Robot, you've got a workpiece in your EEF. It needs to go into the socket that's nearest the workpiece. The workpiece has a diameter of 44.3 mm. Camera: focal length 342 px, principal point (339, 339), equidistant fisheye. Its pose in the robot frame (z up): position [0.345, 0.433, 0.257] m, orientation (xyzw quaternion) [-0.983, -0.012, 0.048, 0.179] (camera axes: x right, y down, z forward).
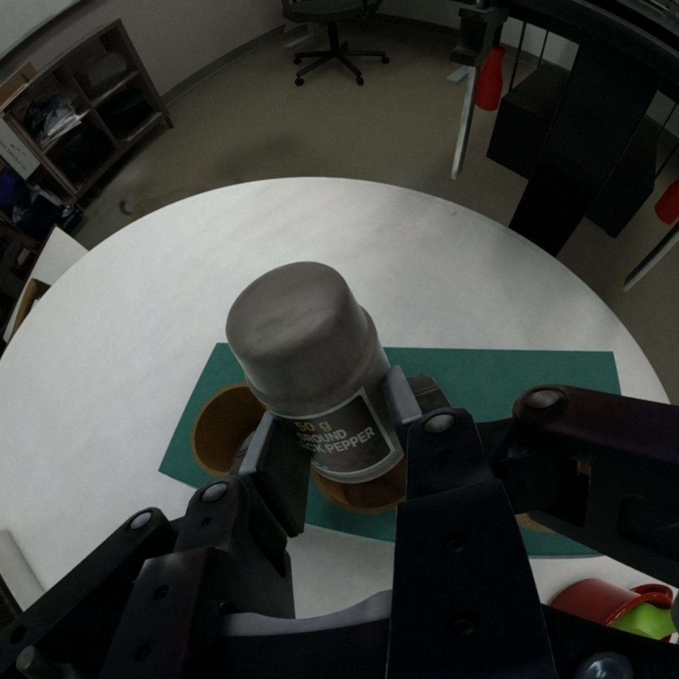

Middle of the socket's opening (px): (370, 450)
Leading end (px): (356, 428)
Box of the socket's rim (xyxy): [315, 399, 428, 507]
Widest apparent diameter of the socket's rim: 117 px
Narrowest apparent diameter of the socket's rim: 105 px
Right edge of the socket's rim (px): (428, 442)
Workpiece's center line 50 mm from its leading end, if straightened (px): (306, 355)
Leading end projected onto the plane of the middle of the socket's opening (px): (366, 443)

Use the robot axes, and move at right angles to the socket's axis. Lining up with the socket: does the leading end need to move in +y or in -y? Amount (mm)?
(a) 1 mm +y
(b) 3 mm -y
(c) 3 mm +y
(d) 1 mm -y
b

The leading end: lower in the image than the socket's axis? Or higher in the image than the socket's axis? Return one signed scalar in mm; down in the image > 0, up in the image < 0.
-3

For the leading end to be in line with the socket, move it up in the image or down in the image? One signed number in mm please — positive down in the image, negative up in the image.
3

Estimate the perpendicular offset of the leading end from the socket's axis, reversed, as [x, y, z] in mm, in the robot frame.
[1.6, -3.1, 1.4]

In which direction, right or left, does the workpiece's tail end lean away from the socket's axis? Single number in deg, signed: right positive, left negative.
1

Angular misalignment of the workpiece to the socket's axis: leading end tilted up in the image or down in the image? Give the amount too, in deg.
Down, 2 deg

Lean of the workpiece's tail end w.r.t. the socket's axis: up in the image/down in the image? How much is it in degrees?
Up, 2 deg

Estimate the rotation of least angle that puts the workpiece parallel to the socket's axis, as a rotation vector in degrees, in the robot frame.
[2, -1, 1]
